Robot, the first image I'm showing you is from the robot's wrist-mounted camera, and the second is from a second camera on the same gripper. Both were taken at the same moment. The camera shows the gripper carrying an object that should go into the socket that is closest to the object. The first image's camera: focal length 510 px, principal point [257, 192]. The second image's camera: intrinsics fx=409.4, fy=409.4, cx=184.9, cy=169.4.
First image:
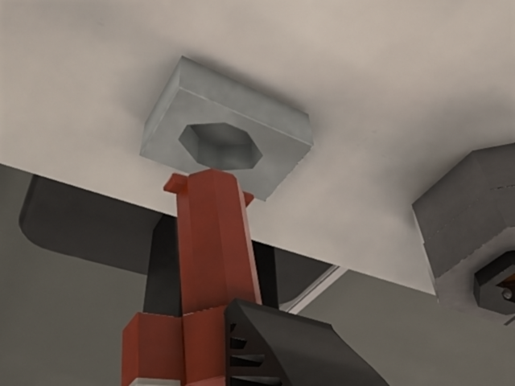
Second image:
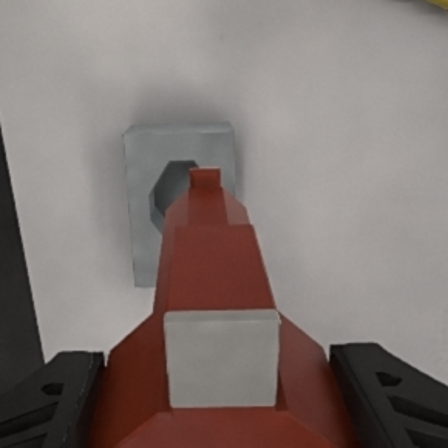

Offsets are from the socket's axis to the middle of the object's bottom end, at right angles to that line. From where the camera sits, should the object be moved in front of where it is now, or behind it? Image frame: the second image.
behind
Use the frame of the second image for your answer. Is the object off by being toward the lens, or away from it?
Toward the lens, 8.2 mm.
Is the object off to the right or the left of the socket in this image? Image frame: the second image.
The right
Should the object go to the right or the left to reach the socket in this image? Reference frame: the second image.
The left
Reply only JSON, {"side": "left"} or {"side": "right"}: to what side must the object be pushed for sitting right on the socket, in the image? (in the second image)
{"side": "left"}
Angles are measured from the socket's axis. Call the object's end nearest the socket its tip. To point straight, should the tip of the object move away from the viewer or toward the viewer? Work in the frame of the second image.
away
